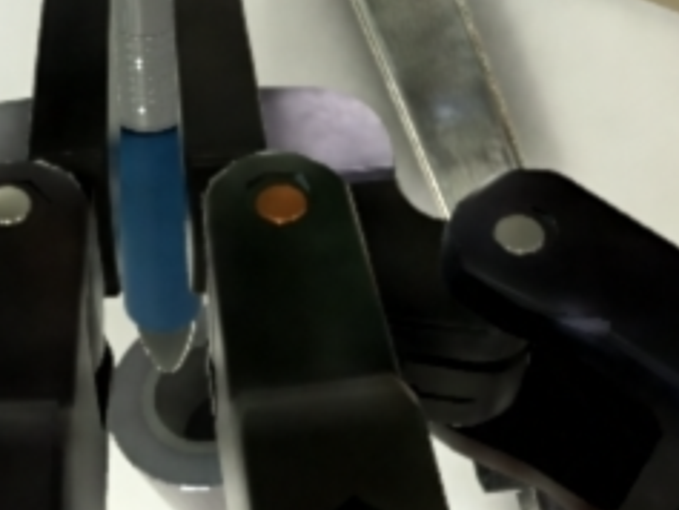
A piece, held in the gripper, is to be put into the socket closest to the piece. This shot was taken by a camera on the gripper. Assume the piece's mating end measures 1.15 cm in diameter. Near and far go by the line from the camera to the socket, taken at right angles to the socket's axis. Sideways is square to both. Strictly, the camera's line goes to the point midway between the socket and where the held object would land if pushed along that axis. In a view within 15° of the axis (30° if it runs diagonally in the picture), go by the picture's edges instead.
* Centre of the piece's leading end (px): (167, 362)
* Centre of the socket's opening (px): (207, 392)
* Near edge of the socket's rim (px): (234, 433)
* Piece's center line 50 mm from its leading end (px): (153, 130)
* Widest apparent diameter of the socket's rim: 110 px
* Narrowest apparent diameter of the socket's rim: 95 px
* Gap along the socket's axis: 8.1 mm
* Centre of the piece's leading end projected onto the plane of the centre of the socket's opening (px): (181, 383)
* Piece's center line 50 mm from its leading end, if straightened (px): (57, 184)

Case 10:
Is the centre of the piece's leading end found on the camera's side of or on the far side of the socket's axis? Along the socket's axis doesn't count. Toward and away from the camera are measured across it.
Far side

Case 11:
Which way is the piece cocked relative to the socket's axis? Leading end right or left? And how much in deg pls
Left, 16°

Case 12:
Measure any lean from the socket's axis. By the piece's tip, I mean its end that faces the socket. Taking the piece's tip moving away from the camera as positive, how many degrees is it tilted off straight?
-2°
